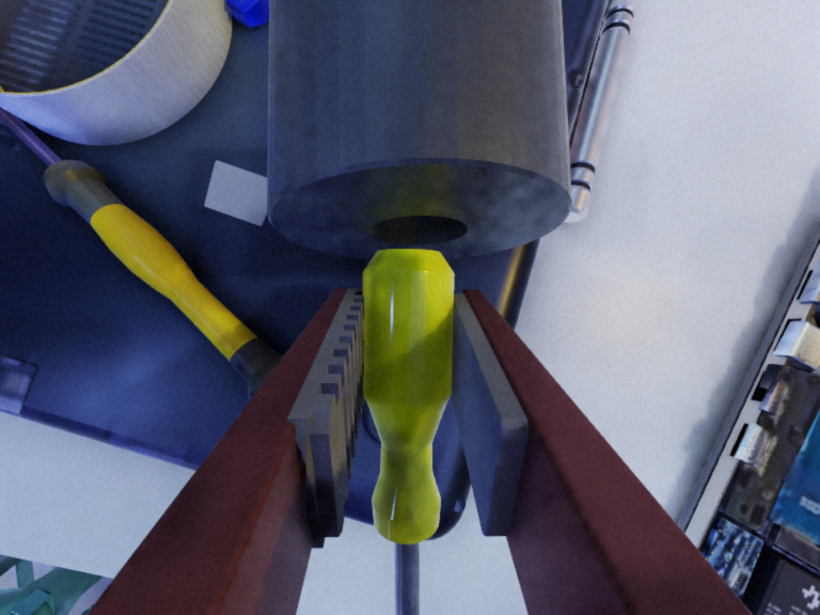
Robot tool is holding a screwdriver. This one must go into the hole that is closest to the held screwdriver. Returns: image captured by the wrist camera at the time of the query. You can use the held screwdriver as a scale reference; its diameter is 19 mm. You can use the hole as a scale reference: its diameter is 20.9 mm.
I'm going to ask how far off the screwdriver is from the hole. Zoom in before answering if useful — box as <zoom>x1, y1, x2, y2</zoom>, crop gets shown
<zoom>190, 125, 680, 615</zoom>
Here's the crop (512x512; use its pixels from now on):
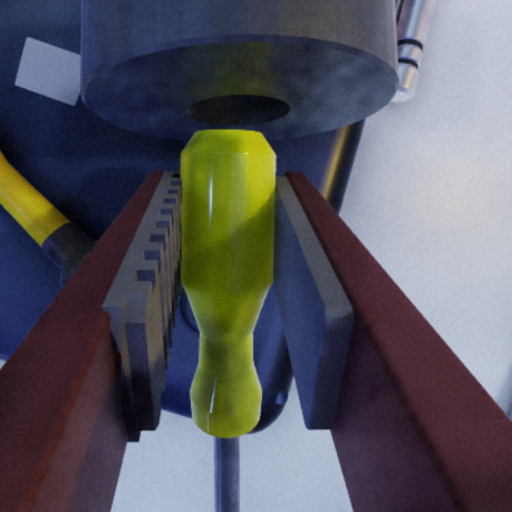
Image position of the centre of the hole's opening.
[238, 112]
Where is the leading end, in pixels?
[228, 132]
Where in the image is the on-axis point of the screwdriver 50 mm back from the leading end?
[227, 377]
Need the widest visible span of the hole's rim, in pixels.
103 px
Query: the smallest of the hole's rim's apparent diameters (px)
31 px
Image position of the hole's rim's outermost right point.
[289, 111]
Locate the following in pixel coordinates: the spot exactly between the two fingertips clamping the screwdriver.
[226, 214]
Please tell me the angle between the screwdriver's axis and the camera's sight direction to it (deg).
84°
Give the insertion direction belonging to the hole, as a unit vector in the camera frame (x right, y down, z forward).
[-0.02, -1.00, 0.07]
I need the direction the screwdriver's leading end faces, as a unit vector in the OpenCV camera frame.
[0.01, -1.00, -0.05]
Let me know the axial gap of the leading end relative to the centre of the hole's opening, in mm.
5 mm
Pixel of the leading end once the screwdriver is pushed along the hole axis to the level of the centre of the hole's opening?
[227, 109]
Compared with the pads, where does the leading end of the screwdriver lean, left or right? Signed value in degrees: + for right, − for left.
0
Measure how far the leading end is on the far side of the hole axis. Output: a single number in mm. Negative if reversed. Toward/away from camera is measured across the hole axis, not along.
-2
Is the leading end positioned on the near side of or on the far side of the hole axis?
near side
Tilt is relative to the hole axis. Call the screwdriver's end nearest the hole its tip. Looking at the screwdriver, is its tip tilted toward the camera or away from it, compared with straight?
toward
